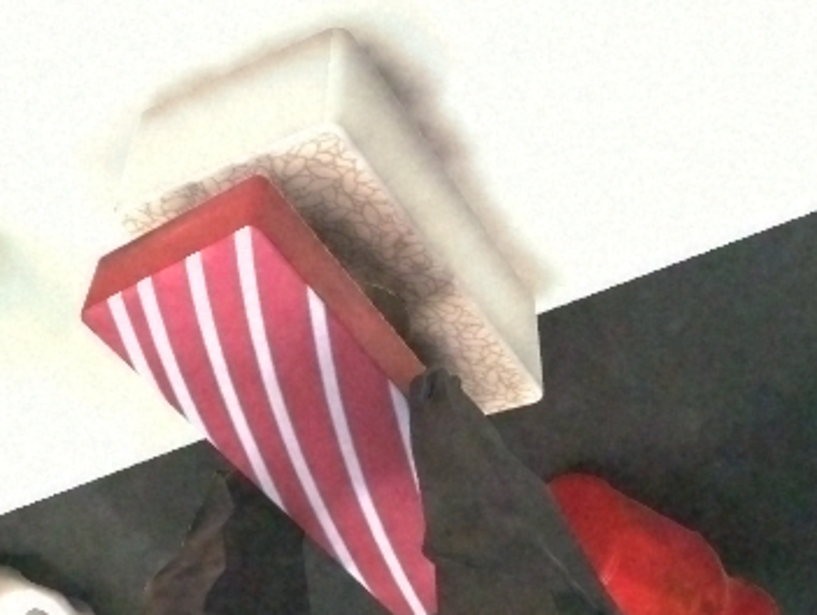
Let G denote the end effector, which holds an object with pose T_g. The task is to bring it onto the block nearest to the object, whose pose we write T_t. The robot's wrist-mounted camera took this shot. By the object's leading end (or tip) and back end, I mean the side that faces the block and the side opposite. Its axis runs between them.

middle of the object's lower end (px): (343, 399)
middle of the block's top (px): (348, 319)
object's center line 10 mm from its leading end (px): (342, 454)
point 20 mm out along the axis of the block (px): (340, 436)
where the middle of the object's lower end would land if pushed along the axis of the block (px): (348, 320)
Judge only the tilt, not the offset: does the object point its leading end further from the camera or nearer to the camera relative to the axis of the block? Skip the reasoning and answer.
further
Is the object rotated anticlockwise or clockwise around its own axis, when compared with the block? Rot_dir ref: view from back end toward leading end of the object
anticlockwise
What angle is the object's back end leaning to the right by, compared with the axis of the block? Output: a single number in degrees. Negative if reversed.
1.3
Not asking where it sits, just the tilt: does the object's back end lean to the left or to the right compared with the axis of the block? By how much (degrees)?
right, 1.3°
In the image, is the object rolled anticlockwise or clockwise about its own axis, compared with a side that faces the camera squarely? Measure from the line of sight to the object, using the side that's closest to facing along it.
anticlockwise
